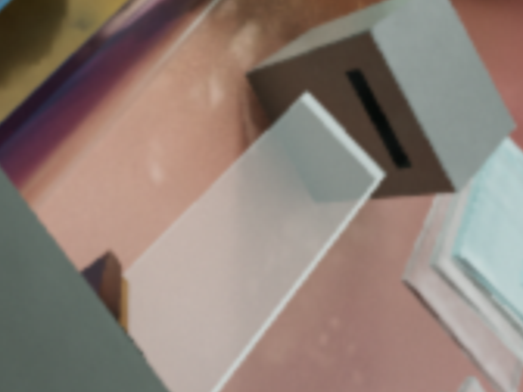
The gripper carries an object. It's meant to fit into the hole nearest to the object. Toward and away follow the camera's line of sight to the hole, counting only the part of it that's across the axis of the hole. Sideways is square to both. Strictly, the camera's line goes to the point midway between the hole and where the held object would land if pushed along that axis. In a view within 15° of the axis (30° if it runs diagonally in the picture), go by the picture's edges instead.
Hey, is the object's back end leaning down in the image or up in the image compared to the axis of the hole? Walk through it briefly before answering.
Leading end at (342, 135)
50 mm back along its center line: (200, 295)
If it were straight, that would be at (184, 272)
The difference has a component of 28.5 px down in the image
At about 5.3 px/mm, that's 28.5 / 5.3 = 5.4 mm
Its back end leans asin(5.4 / 50) = 6° that way, so its leading end points up in the image
=> Down

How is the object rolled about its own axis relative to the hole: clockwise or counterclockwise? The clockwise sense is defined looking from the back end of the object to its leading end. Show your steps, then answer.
Across its leading end, its midline runs from (304, 94) to (380, 177)
Matched to the hole, that would run from (312, 90) to (371, 180)
So it's rolled about 16° counterclockwise
=> Counterclockwise
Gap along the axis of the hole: 11.9 mm
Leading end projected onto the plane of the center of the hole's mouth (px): (370, 110)
